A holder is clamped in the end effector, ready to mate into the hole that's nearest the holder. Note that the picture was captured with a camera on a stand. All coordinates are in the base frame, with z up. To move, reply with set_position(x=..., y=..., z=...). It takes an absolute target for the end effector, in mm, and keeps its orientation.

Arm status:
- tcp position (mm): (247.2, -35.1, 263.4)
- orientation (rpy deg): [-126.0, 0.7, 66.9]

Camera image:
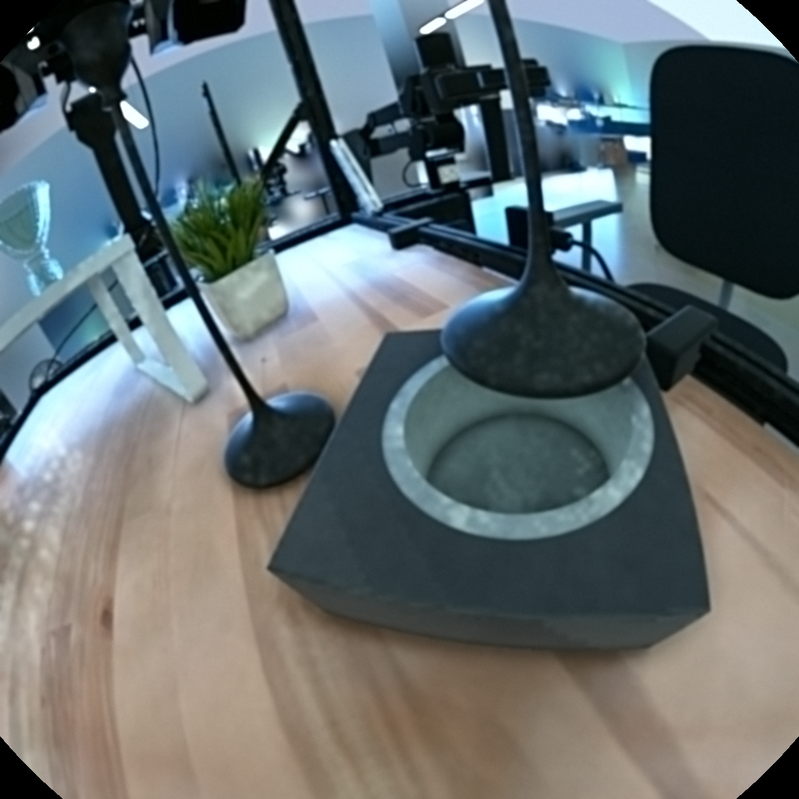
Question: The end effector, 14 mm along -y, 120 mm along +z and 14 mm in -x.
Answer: set_position(x=233.2, y=-49.1, z=383.4)
